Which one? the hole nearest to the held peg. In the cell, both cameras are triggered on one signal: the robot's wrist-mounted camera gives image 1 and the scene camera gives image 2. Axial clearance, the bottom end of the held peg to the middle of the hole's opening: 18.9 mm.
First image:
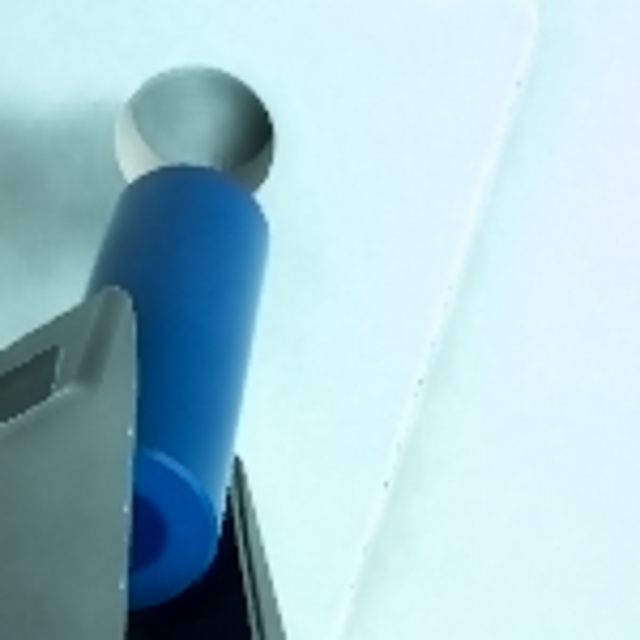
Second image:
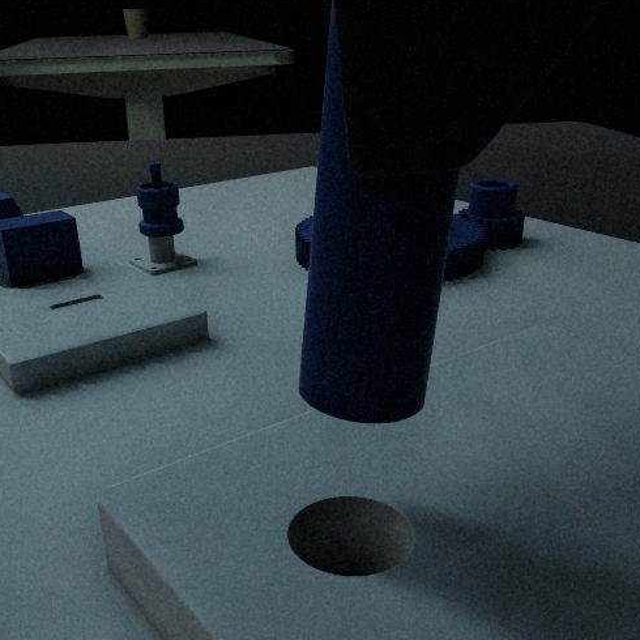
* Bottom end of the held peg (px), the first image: [189, 235]
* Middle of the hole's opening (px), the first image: [195, 143]
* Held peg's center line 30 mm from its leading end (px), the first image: [147, 396]
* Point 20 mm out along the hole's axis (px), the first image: [178, 208]
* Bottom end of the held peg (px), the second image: [360, 397]
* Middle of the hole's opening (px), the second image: [350, 532]
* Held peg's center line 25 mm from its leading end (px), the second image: [384, 201]
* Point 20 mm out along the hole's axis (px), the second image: [352, 401]
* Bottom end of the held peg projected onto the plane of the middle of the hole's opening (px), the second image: [358, 517]
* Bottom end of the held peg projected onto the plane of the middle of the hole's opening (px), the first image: [204, 172]
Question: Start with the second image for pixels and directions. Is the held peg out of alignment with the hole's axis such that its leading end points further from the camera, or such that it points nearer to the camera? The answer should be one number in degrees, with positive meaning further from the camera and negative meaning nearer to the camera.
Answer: -4
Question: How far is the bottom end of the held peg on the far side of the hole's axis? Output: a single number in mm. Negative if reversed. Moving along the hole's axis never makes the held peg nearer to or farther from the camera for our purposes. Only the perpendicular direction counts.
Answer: +3.3
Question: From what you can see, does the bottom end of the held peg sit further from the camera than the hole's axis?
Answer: Yes
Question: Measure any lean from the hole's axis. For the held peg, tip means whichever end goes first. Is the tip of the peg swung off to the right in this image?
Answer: No.
